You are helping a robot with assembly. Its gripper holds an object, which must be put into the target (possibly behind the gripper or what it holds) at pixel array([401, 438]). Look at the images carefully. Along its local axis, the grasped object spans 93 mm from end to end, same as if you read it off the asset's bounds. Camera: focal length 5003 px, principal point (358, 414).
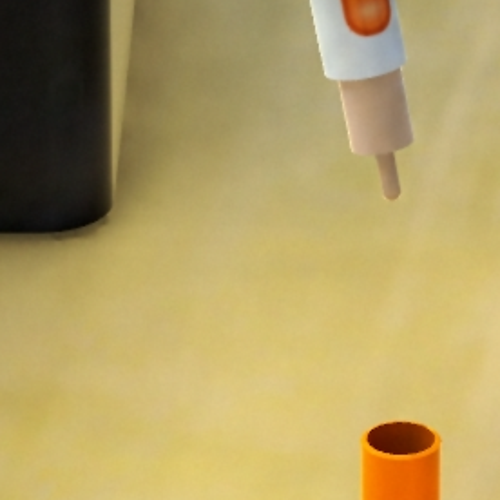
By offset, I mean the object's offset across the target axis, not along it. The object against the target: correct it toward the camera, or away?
away
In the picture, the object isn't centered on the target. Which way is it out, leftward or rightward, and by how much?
Leftward, 1.2 mm
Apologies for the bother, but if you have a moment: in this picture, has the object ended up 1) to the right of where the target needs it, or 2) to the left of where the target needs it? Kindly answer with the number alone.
2
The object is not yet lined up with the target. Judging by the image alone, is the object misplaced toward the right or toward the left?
Toward the left
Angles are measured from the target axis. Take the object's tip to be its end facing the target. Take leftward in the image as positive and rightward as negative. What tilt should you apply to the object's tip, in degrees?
10°
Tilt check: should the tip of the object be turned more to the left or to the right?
left
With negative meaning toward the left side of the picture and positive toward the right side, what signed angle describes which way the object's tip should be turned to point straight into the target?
-10°
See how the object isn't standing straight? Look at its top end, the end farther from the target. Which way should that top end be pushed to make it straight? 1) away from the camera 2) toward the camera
2
